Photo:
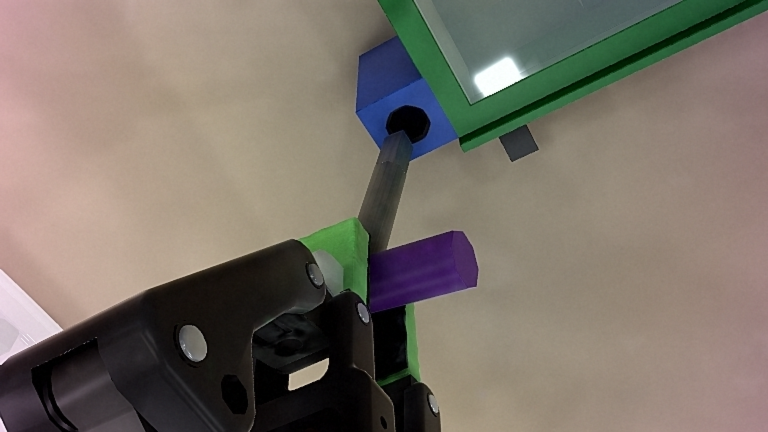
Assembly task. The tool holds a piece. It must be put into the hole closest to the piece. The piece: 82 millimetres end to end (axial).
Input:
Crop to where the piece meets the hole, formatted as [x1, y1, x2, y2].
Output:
[340, 90, 470, 220]
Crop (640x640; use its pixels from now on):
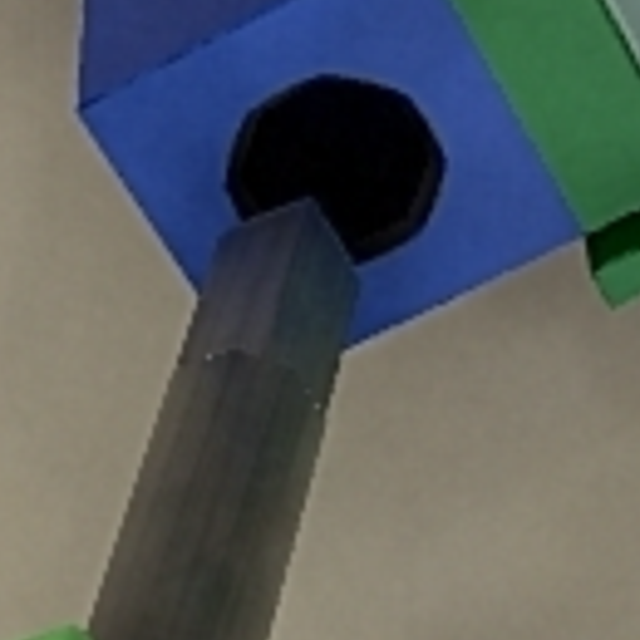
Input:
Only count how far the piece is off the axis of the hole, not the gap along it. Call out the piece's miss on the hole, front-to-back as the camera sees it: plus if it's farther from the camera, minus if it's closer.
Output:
+3 mm
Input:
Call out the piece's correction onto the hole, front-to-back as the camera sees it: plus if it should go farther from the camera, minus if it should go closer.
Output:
-3 mm
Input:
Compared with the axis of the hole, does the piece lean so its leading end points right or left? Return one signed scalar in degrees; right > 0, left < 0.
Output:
+11
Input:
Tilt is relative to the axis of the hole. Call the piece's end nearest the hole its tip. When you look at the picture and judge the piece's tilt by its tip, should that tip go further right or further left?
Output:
The tip should go further left.
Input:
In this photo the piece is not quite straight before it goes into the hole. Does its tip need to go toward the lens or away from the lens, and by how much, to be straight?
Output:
Away from the lens, 4°
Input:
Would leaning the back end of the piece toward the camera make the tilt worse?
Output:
No
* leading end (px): (296, 239)
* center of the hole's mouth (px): (335, 173)
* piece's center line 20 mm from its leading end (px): (246, 404)
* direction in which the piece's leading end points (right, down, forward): [0.19, -0.65, 0.74]
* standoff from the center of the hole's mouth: 4 mm
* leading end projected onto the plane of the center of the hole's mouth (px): (295, 212)
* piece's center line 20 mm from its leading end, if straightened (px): (303, 388)
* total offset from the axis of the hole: 4 mm
